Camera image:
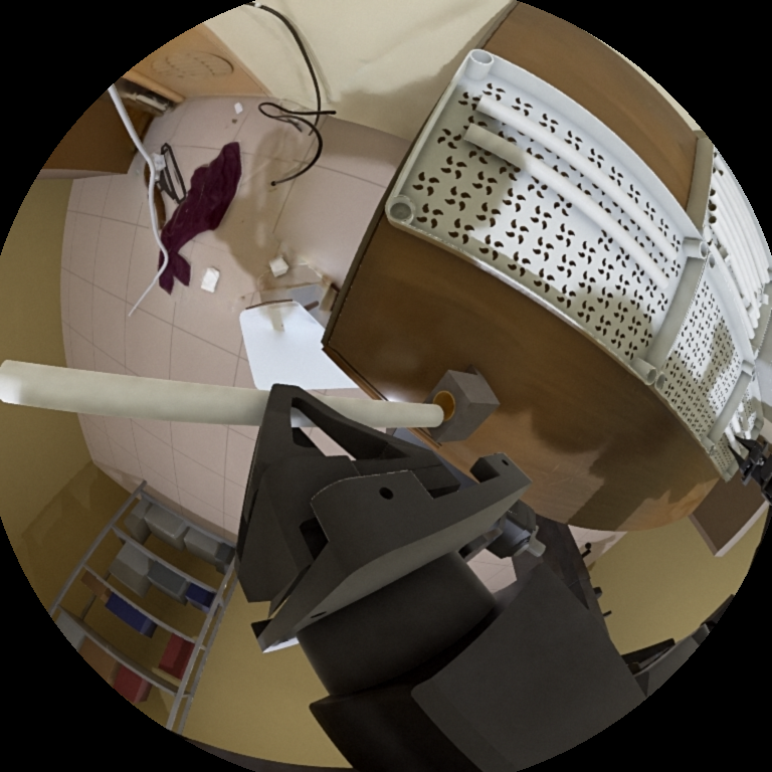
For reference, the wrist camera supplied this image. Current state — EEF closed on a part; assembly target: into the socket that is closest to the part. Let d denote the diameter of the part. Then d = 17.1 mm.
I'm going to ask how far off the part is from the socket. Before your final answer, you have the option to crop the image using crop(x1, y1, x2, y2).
crop(360, 370, 480, 490)
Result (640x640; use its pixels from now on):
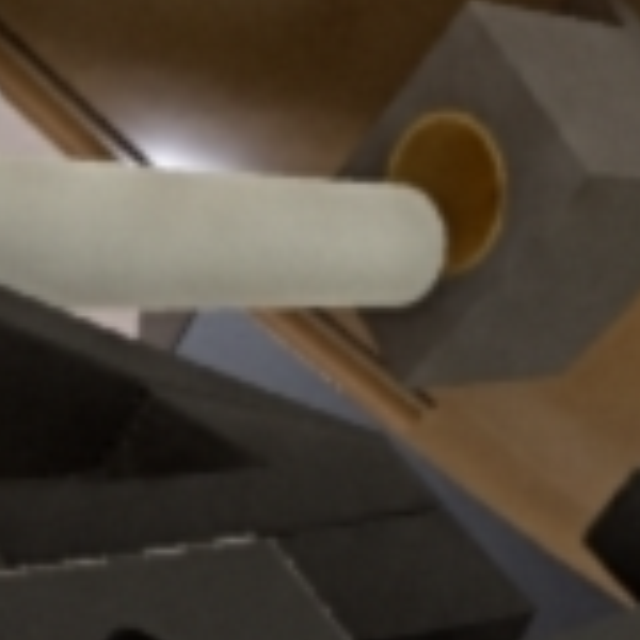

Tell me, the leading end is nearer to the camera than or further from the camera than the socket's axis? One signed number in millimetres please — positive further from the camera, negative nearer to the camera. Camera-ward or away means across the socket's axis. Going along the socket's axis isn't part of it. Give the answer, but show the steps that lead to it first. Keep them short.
Leading end at (396, 245), socket at (443, 193)
Gap along the axis ≈ 4.9 mm
Pushed straight in, it lands at (419, 245)
Its miss has a component of 21.3 px further from the camera
Scale that way ≈ 4.98 px/mm
Offset = 21.3 / 4.98 = 4.3 mm
Answer: 4.3

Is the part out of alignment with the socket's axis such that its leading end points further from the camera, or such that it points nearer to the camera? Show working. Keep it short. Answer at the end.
Leading end at (396, 245)
50 mm back along its center line: (148, 237)
If it were straight, that would be at (114, 238)
The difference has a component of 30.8 px nearer to the camera
At about 4.76 px/mm, that's 30.8 / 4.76 = 6.5 mm
Its rear end leans asin(6.5 / 50) = 7° that way, so its leading end points further from the camera
Answer: Further

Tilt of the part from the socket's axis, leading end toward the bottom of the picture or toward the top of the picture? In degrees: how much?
0°
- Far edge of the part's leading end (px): (350, 242)
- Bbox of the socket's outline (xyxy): [390, 118, 499, 269]
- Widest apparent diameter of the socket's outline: 150 px
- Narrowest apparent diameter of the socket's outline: 109 px
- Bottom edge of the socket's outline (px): (440, 269)
